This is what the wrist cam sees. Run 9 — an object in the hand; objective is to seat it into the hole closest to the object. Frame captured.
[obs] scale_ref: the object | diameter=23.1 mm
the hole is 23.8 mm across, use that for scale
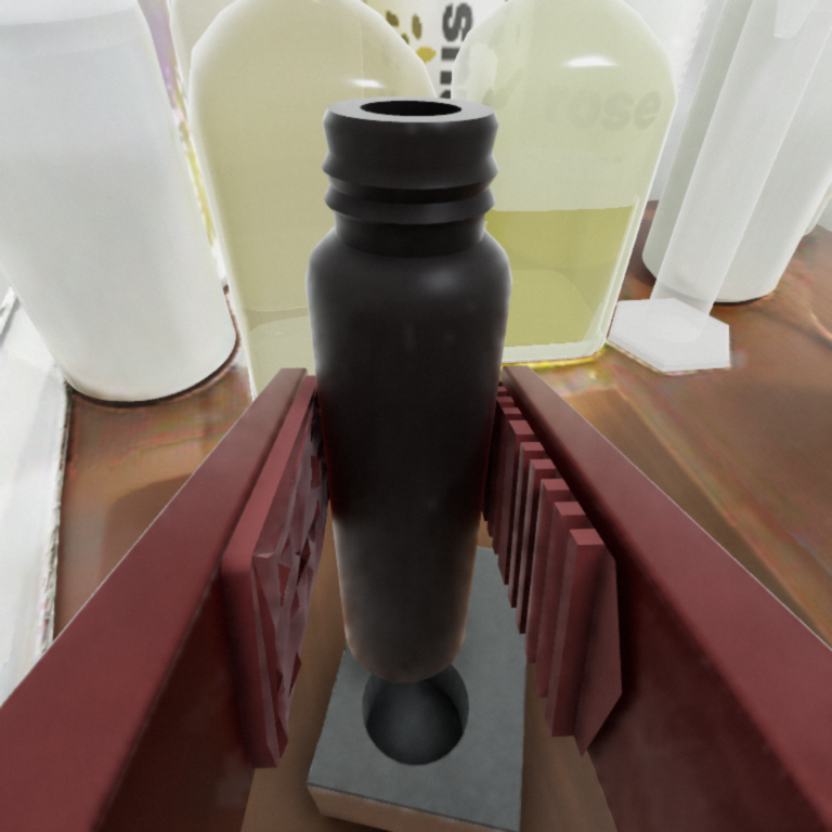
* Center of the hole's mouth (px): (415, 703)
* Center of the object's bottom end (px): (405, 626)
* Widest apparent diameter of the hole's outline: 116 px
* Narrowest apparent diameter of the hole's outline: 107 px
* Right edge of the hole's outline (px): (469, 704)
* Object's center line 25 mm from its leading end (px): (406, 542)
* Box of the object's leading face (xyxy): [345, 576, 465, 686]
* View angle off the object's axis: 31°
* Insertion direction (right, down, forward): [-0.02, 0.72, 0.70]
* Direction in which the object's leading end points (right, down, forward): [-0.02, 0.79, 0.61]
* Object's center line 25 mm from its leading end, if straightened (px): (406, 558)
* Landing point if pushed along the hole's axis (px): (404, 679)

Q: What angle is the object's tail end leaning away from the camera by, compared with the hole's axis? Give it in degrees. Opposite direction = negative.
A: 7

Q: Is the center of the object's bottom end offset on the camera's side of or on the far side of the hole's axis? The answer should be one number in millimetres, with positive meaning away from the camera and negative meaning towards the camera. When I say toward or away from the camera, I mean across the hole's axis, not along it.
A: 4.9

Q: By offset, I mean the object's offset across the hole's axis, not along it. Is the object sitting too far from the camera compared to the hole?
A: Yes

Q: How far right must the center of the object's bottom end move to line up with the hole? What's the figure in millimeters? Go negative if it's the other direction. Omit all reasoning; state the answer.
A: 2.6

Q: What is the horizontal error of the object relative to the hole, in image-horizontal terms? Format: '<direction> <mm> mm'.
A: left 2.6 mm
